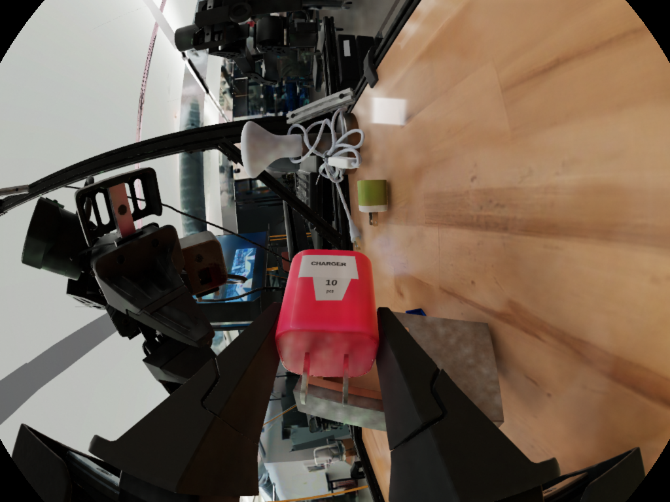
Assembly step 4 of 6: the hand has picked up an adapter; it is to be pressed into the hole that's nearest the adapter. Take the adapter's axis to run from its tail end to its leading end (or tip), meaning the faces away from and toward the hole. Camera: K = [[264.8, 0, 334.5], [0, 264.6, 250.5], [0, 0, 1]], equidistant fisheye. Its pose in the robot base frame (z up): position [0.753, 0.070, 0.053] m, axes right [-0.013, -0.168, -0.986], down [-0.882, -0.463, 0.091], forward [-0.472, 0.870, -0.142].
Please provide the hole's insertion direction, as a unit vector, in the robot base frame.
[-1.00, 0.00, 0.00]
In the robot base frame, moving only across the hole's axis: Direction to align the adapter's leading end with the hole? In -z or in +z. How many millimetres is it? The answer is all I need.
16.1 mm -z
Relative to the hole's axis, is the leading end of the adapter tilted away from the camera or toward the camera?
Away
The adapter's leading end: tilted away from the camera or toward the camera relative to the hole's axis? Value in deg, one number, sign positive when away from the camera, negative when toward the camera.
10
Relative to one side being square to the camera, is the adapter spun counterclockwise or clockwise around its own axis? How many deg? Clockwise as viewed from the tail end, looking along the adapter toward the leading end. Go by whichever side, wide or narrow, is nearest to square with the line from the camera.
3 degrees clockwise
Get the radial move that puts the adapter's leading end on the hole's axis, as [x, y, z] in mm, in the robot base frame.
[0.0, 1.5, -16.1]
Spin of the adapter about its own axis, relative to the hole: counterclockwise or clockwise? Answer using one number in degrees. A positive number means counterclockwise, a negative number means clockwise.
15
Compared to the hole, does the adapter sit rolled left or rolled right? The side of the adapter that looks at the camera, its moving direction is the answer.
Right
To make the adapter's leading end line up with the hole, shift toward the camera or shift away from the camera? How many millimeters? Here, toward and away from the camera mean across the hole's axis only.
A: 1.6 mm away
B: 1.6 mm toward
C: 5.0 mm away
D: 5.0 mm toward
C
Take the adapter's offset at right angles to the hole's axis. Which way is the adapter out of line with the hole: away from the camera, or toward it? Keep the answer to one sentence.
It is out of line toward the camera.
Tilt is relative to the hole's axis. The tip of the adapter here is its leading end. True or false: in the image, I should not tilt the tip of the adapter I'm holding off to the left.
True
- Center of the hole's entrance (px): x=363, y=354
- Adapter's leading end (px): x=329, y=337
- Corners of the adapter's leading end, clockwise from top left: x=305, y=302, x=357, y=304, x=359, y=378, x=295, y=375
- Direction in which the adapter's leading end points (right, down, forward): [-0.01, 0.78, 0.62]
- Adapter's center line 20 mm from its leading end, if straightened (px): x=328, y=301
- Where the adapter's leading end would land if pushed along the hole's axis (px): x=330, y=361
